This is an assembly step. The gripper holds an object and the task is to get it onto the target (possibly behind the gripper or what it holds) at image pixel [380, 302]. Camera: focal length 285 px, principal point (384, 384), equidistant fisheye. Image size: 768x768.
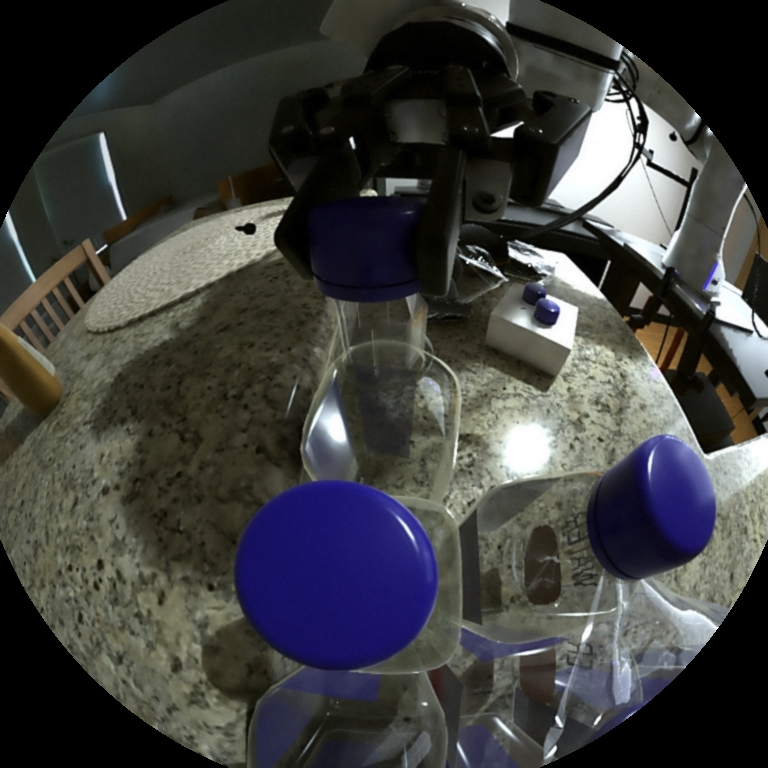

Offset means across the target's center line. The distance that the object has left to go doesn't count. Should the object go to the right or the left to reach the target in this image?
The right
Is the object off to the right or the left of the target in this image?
The left
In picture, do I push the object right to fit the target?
Yes
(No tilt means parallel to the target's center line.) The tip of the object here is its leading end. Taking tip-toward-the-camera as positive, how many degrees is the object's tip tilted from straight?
3.2 degrees
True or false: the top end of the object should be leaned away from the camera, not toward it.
False
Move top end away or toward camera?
toward
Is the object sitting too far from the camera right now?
Yes
